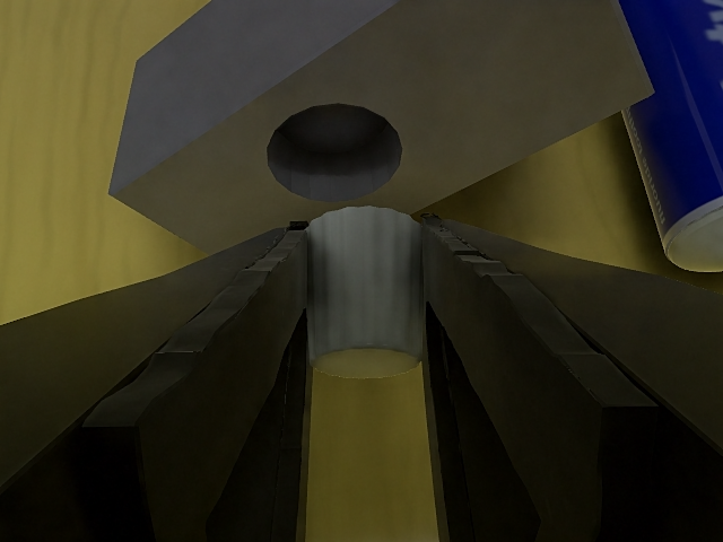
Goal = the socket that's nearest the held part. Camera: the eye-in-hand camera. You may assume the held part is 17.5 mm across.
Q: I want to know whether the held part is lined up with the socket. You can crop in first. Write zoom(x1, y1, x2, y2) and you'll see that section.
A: zoom(70, 30, 510, 470)
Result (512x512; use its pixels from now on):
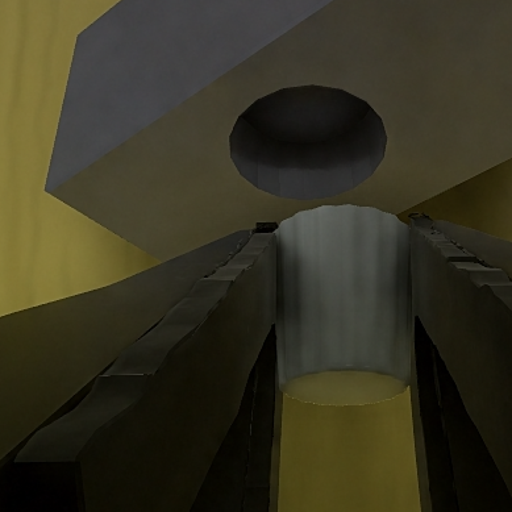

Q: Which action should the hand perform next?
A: Tilt the held part's tail end 4° right and 10° towards the camera, pivoting on its leading end. Move the held part 3.3 mm left and 2.2 mm towards the camera. Then push it straight in.

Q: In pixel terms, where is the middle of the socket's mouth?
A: [308, 147]

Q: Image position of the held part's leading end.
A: [342, 238]

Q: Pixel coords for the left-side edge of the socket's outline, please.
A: [229, 153]

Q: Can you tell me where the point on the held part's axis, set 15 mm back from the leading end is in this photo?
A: [343, 353]

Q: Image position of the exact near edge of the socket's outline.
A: [302, 84]

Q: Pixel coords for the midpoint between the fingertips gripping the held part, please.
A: [343, 267]

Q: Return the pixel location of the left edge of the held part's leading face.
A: [271, 239]

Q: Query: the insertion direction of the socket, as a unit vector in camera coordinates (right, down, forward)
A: [-0.07, -0.82, 0.57]

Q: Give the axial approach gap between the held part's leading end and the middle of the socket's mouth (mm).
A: 13.8 mm

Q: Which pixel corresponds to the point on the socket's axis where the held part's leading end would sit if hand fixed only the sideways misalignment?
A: [314, 229]

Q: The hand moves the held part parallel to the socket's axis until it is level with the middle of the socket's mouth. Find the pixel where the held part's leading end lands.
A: [334, 157]

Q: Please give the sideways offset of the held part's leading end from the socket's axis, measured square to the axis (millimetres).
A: 4.0 mm
